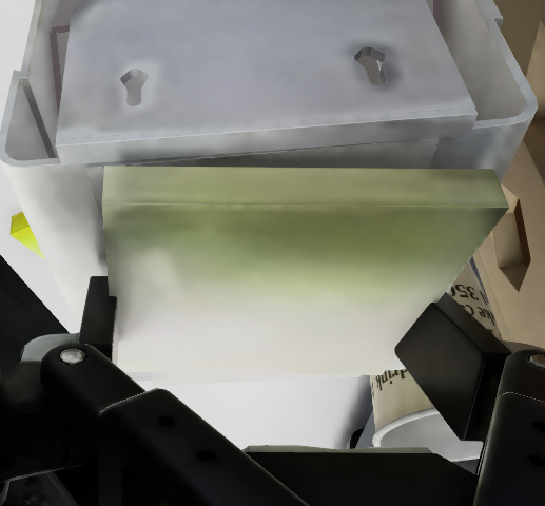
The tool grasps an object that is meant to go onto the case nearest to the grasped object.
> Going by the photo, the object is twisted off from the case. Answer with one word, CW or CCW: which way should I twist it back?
CCW
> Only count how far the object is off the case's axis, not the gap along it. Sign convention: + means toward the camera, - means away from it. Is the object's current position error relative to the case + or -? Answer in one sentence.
The error is +.
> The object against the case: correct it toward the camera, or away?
away
